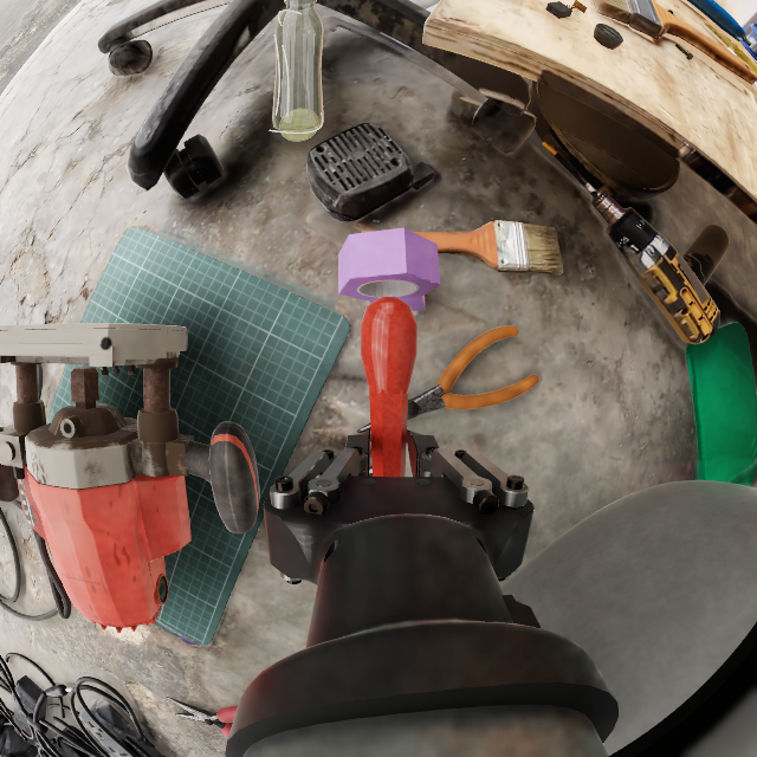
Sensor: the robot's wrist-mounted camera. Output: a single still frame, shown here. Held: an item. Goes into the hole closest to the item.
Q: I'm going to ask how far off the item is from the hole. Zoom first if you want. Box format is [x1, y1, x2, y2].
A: [260, 180, 600, 520]
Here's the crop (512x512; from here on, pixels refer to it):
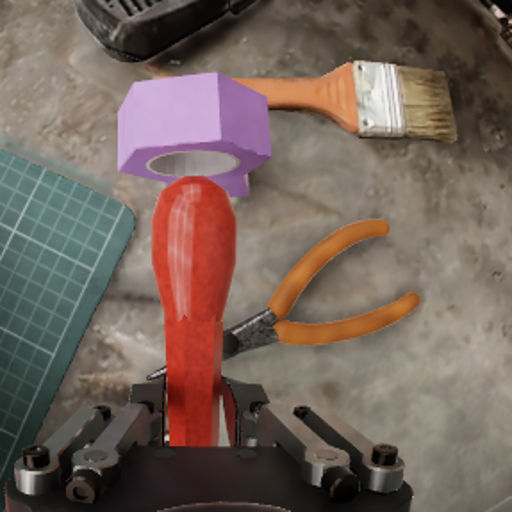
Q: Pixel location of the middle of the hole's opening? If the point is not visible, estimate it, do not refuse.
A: [192, 164]
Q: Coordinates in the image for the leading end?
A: [193, 180]
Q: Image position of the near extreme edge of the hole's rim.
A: [192, 151]
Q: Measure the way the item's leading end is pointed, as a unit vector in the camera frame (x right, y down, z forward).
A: [0.00, -1.00, 0.04]
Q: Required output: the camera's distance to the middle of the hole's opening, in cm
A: 26.2 cm
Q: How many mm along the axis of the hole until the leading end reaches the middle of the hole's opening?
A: 13.6 mm
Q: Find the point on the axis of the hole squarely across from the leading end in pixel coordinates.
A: [193, 193]
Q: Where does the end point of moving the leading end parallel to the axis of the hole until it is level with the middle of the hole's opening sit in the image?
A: [192, 148]
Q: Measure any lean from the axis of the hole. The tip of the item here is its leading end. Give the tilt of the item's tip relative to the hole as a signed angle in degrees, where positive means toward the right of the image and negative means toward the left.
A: +1.7°
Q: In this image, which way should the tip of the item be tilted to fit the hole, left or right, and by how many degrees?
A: Left, 1.7 degrees
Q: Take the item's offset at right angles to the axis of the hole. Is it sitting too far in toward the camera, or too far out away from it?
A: Too far in toward the camera
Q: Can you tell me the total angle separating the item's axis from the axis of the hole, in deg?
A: 1.8
